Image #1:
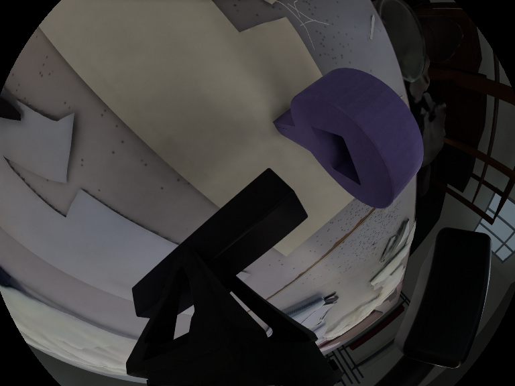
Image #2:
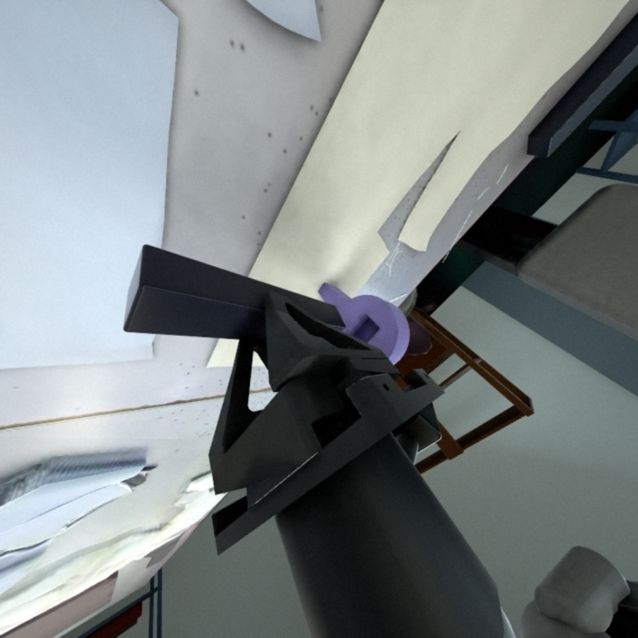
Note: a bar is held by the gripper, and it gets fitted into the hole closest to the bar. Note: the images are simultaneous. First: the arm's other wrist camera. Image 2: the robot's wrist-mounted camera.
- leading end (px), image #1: [290, 192]
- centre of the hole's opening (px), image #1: [337, 155]
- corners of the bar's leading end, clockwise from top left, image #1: [268, 165], [294, 190], [309, 216], [287, 193]
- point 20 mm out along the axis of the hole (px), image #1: [311, 178]
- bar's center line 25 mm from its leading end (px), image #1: [260, 218]
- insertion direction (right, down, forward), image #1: [0.76, -0.65, -0.08]
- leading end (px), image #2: [328, 325]
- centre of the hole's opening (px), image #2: [360, 331]
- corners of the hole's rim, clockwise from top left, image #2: [363, 310], [380, 328], [358, 353], [343, 334]
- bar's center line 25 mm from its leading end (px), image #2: [311, 322]
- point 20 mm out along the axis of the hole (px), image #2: [349, 329]
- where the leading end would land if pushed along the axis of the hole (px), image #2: [348, 329]
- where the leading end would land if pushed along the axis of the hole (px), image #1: [328, 159]
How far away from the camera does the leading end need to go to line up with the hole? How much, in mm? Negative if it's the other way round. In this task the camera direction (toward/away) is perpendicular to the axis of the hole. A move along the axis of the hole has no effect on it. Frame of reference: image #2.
-16.0
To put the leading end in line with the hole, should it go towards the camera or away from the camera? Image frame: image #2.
towards
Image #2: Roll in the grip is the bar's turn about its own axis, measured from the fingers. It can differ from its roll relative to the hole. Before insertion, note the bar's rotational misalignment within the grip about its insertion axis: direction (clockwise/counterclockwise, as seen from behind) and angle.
Clockwise, 13.1°
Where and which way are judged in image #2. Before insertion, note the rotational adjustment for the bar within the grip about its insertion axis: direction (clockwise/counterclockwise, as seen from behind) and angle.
Counterclockwise, 13.1°
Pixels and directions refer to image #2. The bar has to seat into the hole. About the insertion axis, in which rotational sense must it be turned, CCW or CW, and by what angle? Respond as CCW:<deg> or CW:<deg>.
CCW:15.1
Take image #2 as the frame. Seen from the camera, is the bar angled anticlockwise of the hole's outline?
No
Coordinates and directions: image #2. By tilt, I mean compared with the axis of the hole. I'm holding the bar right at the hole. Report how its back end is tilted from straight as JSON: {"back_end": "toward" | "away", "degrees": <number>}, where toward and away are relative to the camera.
{"back_end": "toward", "degrees": 3.2}
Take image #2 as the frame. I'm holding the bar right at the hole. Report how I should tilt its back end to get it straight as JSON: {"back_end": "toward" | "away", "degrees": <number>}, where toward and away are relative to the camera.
{"back_end": "away", "degrees": 3.2}
